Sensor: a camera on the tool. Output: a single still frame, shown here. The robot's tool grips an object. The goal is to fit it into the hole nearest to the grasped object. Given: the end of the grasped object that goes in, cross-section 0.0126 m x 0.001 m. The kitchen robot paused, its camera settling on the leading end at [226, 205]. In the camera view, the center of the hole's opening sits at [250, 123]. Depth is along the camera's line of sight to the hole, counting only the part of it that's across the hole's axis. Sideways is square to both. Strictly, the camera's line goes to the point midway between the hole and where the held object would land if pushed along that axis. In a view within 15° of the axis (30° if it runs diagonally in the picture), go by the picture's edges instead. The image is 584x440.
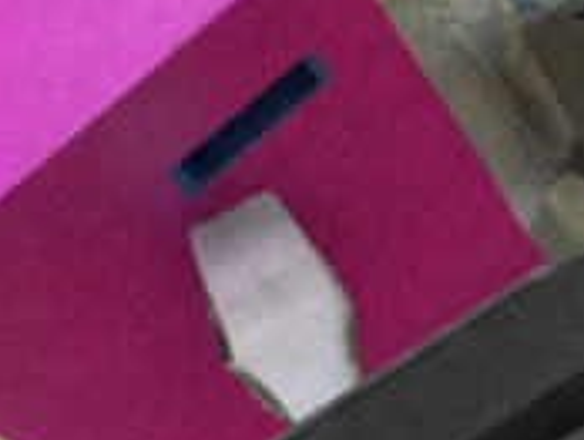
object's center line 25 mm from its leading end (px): [323, 395]
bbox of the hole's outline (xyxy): [176, 57, 322, 187]
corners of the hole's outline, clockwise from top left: [176, 165], [303, 57], [322, 82], [198, 187]
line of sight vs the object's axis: 55.3°
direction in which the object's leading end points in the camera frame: [-0.41, -0.62, 0.67]
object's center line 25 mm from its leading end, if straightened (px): [357, 376]
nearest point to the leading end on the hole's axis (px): [259, 133]
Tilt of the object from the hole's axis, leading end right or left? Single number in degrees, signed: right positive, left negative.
+8.5
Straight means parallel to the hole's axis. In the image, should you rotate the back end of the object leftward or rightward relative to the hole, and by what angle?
Rightward, 8.5°
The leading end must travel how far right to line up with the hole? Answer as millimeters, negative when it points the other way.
+7.3
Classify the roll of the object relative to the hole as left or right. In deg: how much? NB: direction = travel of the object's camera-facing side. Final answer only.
right, 7.0°
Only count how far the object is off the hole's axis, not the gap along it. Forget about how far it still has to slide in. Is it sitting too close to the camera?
No
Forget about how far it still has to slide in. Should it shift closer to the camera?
Yes
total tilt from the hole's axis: 8.7°
